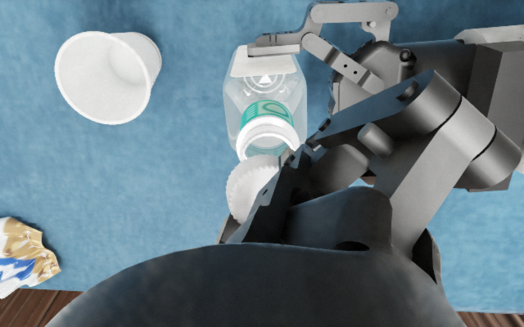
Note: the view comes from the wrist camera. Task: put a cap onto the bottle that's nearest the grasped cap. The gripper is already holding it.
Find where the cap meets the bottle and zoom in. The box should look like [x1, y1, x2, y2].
[180, 100, 310, 230]
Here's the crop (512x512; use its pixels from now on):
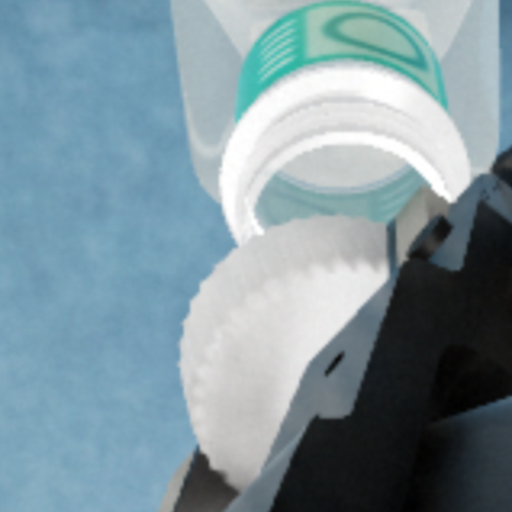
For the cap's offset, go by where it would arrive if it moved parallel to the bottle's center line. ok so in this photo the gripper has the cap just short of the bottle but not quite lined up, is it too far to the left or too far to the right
too far to the left
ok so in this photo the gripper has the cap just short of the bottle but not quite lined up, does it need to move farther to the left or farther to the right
farther to the right
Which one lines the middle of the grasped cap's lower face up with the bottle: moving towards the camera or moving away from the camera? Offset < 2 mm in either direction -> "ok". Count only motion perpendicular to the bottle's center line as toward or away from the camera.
towards
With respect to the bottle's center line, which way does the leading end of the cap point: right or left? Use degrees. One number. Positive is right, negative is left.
-11
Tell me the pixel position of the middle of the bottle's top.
(347, 231)
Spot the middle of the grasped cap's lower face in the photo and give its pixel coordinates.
(321, 343)
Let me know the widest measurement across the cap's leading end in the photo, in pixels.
287
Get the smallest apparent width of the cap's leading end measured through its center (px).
247
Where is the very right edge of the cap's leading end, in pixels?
(460, 327)
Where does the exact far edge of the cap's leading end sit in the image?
(326, 465)
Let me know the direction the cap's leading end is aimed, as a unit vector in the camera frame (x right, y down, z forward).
[-0.19, -0.41, 0.89]
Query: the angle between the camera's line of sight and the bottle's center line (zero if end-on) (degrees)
27
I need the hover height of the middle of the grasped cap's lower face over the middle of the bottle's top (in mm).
22.1
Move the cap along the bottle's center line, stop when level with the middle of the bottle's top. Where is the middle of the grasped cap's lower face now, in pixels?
(320, 261)
